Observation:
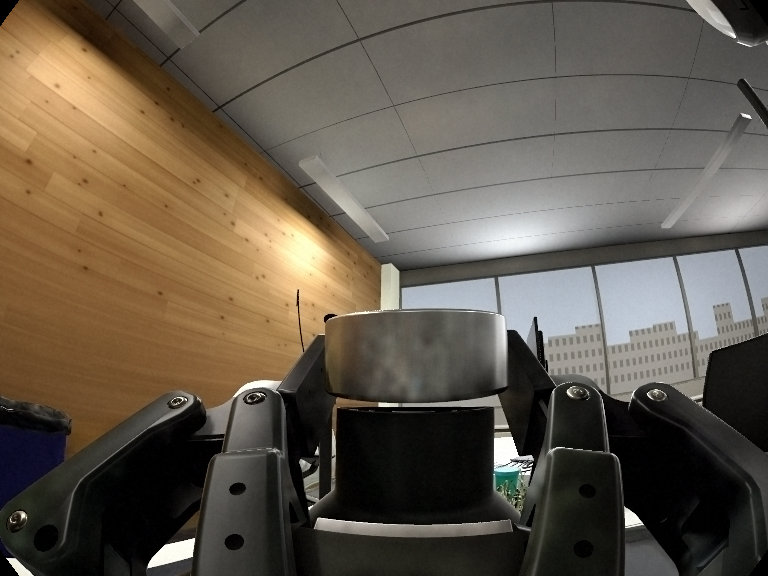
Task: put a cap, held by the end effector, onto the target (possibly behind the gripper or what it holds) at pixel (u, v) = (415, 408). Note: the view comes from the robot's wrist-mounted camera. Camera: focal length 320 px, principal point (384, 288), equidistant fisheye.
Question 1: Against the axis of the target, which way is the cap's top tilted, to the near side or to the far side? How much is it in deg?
Near side, 6 deg
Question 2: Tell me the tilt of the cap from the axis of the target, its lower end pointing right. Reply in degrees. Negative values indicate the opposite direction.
+1
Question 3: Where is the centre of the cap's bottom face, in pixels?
(416, 392)
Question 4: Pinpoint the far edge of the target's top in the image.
(415, 406)
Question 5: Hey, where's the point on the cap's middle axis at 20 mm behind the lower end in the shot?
(416, 328)
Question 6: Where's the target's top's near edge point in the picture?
(415, 412)
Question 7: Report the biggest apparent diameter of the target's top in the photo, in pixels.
157 px
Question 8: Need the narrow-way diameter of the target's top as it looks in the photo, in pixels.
7 px
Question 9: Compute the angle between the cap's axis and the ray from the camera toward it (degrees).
85 deg
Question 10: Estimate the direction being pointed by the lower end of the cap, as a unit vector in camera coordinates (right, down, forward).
[0.00, 0.97, -0.23]
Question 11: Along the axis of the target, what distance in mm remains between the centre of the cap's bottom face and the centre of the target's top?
5 mm
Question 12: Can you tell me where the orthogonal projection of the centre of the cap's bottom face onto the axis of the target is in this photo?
(415, 392)
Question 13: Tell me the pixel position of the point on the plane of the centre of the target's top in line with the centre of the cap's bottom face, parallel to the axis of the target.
(416, 409)
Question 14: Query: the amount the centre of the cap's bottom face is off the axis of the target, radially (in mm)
1 mm
